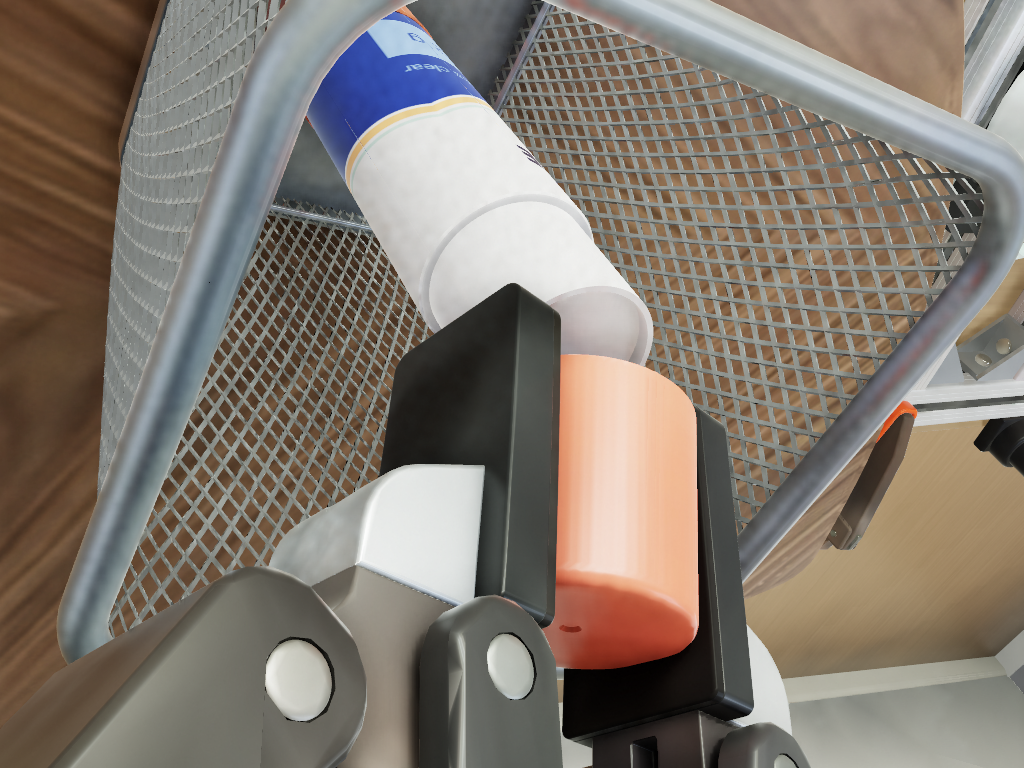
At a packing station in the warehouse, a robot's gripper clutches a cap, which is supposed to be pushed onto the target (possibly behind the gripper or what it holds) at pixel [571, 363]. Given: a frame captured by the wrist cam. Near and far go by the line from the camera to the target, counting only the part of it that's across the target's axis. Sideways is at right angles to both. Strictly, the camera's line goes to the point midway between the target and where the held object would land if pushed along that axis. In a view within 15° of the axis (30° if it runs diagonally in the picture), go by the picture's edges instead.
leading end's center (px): (581, 419)
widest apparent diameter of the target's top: 187 px
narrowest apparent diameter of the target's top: 122 px
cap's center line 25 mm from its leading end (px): (570, 621)
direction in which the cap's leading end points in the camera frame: [0.09, -0.83, 0.56]
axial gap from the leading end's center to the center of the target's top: 7.6 mm
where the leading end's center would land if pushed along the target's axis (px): (554, 378)
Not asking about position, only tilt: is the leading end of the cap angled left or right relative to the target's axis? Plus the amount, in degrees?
right, 31 degrees
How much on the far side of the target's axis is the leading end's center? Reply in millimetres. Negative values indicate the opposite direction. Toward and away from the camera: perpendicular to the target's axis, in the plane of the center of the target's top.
0.5
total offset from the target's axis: 2.8 mm
